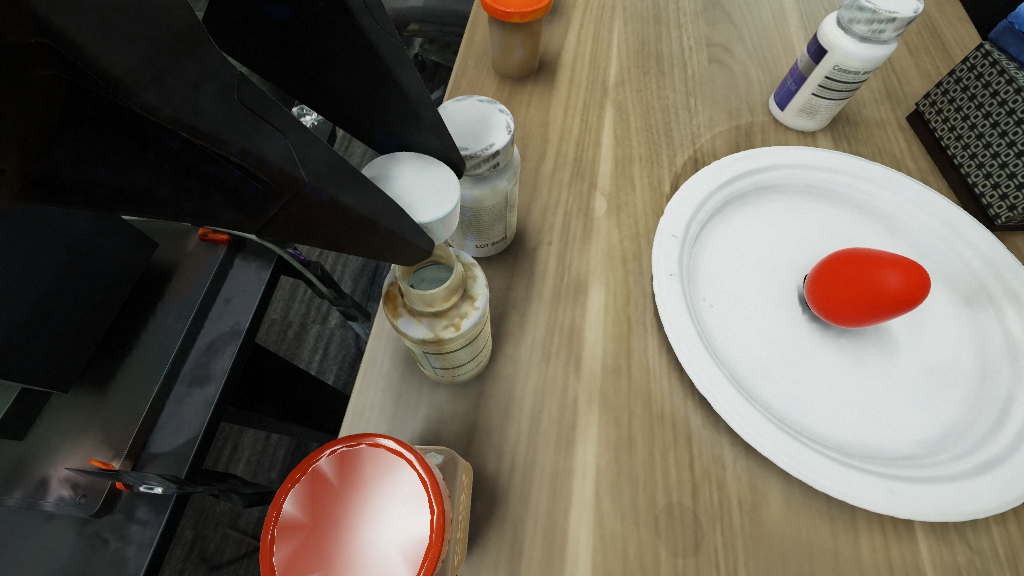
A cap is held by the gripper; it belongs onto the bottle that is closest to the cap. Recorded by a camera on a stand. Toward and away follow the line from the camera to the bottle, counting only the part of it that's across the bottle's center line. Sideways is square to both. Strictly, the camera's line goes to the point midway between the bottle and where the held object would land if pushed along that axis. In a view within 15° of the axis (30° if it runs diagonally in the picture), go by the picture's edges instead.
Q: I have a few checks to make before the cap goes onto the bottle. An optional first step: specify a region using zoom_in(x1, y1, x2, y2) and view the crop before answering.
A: zoom_in(310, 100, 530, 320)
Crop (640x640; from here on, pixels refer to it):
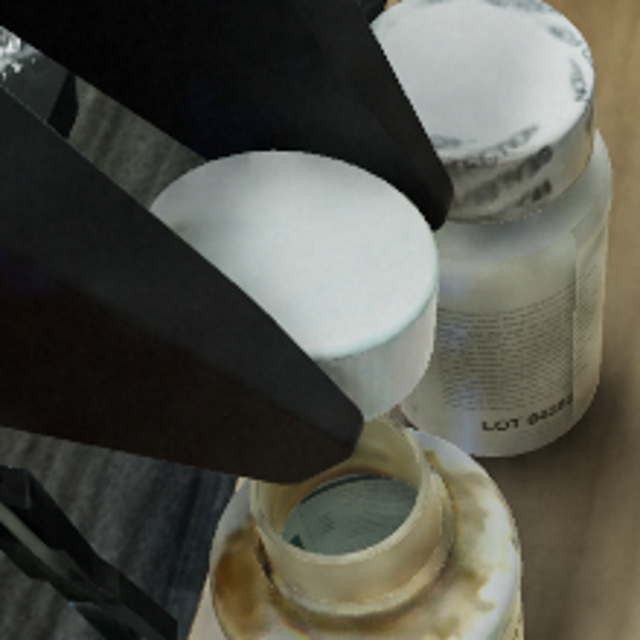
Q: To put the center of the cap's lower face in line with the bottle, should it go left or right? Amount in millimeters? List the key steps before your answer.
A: Bottom at [292, 327], bottle at [339, 481]
Gap along the axis ≈ 30.4 mm
Pushed straight on, it lands at [342, 480]
Its miss has a component of 3.2 px right
Scale that way ≈ 8.47 px/mm
Offset = 3.2 / 8.47 = 0.4 mm
=> Left, 0.4 mm
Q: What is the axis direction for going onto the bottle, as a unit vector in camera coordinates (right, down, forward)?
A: [-0.02, 0.44, 0.90]
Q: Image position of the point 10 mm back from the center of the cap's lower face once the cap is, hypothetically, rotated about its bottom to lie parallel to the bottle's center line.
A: [269, 259]
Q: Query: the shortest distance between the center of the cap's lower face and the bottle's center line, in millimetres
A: 0.4 mm
